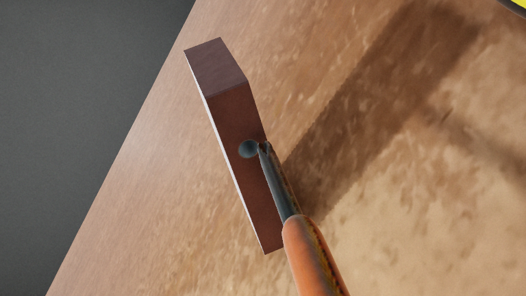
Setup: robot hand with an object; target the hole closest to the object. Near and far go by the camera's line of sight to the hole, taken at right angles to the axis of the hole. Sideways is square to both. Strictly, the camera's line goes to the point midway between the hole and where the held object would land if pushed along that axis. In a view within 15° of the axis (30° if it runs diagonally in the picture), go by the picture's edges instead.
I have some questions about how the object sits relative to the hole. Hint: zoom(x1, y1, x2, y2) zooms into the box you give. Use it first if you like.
zoom(210, 90, 320, 200)
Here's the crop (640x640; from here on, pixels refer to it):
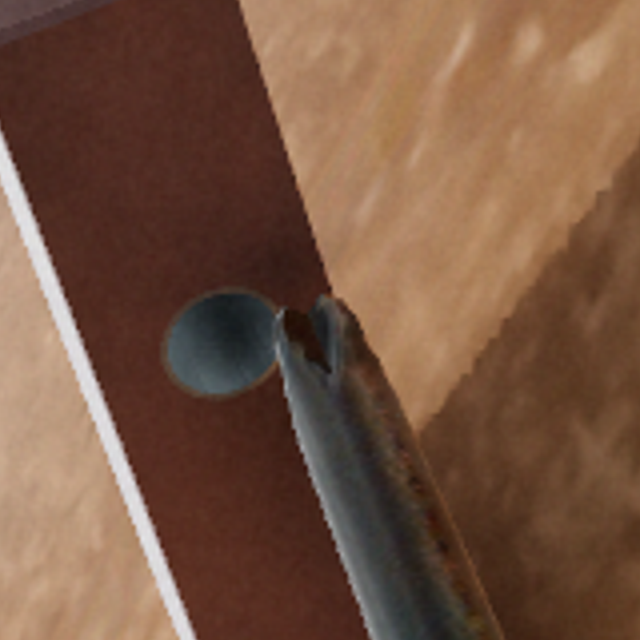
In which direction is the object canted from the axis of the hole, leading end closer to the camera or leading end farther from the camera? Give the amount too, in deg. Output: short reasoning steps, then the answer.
If it were straight, the object would be seen about 35° from end-on
It's seen about 30° from end-on
Its back end leans 35 - 30 = 5° closer to the camera, so its leading end points farther from the camera
So: 5° farther
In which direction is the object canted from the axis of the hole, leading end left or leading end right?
right
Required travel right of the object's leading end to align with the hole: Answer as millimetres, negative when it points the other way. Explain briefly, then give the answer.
Leading end at (309, 321), hole at (224, 343)
Gap along the axis ≈ 2.1 mm
Pushed straight in, it lands at (297, 299)
Its miss has a component of 85.2 px right
Scale that way ≈ 21.33 px/mm
Offset = 85.2 / 21.33 = 4.0 mm
So: -4.0
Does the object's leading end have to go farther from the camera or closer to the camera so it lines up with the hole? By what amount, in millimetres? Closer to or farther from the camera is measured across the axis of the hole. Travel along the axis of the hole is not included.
0.3 mm farther
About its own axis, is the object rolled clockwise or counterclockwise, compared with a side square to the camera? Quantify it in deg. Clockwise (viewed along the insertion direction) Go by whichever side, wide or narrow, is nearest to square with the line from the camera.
3° clockwise
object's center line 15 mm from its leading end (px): (376, 485)
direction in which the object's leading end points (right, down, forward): [-0.19, -0.47, 0.86]
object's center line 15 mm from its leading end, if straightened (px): (409, 497)
